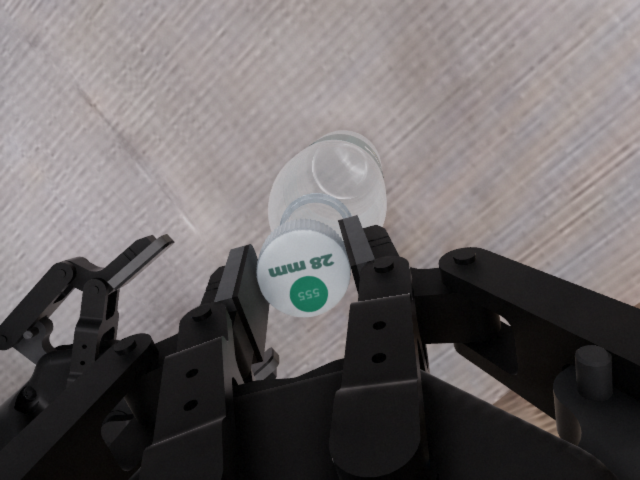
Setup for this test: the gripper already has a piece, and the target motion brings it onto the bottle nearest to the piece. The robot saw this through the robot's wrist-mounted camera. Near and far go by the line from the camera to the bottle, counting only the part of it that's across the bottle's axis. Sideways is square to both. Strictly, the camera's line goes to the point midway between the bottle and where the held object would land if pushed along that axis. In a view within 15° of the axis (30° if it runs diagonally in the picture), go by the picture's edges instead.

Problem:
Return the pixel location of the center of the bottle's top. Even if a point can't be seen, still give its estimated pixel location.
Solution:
(312, 242)

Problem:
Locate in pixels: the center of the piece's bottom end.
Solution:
(304, 262)

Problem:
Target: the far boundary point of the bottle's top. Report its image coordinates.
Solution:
(298, 270)

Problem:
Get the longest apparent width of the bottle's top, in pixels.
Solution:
68 px

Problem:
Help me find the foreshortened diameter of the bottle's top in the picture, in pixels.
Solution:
64 px

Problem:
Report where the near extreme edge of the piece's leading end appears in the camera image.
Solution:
(323, 222)

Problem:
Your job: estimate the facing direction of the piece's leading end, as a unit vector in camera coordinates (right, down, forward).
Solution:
[-0.01, -0.24, 0.97]

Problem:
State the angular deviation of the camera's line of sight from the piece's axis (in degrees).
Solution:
16.9°

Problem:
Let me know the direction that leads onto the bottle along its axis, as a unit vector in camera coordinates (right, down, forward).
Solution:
[0.11, -0.25, 0.96]

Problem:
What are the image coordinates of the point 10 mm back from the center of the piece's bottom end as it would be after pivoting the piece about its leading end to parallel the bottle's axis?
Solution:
(299, 271)

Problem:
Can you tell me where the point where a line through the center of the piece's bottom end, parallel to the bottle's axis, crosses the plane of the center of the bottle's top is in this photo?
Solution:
(311, 246)

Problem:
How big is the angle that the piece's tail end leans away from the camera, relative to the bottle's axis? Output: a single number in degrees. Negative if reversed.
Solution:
-3.1

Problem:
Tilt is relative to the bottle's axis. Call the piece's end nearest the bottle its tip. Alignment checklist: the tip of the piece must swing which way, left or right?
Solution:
right

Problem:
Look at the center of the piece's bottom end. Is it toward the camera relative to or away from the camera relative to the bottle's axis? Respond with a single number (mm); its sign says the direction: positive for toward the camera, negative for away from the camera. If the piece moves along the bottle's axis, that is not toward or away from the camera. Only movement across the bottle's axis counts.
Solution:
-1.8

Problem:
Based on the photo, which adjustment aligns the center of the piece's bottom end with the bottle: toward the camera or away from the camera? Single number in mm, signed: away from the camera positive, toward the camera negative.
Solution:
-1.8
